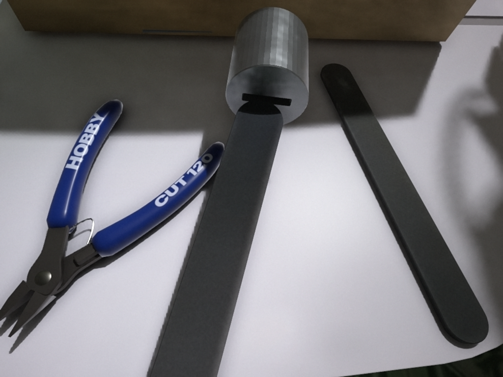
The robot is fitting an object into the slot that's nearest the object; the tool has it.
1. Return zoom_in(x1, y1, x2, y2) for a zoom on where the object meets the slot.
zoom_in(160, 60, 380, 280)
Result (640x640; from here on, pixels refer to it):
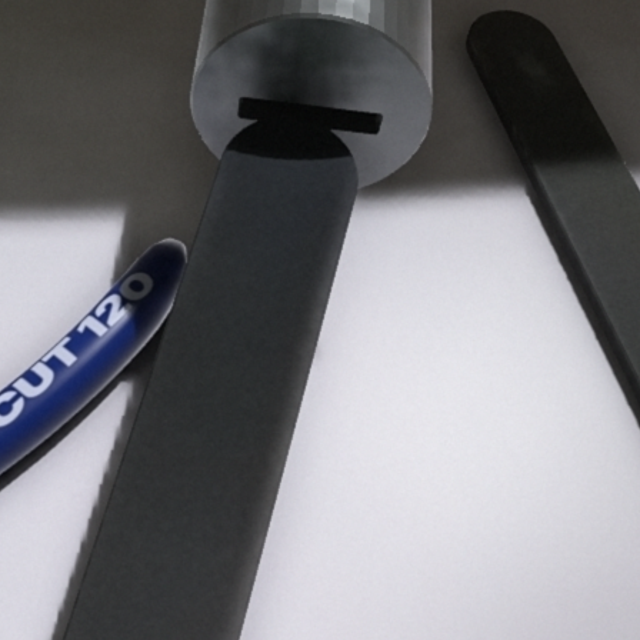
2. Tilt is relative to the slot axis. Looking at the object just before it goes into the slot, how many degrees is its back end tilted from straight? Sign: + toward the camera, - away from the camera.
-9°
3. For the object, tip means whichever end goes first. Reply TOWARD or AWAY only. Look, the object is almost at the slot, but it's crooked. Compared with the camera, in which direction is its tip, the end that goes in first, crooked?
TOWARD
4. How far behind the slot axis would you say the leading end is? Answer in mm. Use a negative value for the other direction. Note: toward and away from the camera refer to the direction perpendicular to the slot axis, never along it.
0.5
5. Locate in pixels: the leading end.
(304, 123)
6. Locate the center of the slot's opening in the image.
(309, 116)
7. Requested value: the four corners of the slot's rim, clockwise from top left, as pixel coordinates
(238, 96), (383, 113), (378, 135), (237, 118)
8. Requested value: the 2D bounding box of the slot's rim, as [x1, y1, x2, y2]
[237, 96, 383, 135]
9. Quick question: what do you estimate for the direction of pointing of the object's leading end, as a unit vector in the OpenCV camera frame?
[0.26, -0.90, 0.34]
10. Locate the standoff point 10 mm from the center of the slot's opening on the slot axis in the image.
(306, 162)
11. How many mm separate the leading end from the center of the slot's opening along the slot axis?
1.3 mm
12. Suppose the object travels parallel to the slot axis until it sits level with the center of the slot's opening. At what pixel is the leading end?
(305, 118)
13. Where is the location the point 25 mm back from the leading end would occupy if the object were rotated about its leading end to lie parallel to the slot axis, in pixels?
(294, 248)
